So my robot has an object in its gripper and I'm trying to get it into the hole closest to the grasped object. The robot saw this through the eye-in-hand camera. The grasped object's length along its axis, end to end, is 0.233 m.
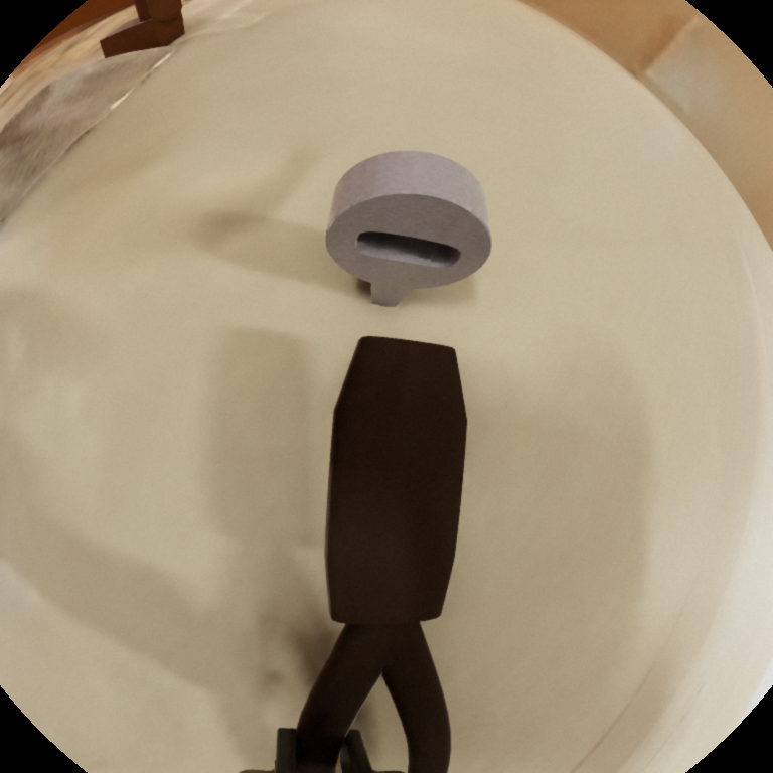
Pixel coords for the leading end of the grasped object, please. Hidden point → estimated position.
[405, 345]
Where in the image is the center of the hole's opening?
[408, 250]
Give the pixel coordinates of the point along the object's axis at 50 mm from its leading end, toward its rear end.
[398, 518]
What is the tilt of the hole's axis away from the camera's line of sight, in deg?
55°
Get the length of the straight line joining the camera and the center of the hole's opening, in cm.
11.3 cm
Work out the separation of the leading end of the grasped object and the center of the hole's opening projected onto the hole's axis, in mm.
33 mm
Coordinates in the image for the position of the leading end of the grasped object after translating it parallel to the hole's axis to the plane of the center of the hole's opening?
[408, 251]
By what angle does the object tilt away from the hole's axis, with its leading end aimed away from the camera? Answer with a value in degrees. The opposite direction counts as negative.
-5
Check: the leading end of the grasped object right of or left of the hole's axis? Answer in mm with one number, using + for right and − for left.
0
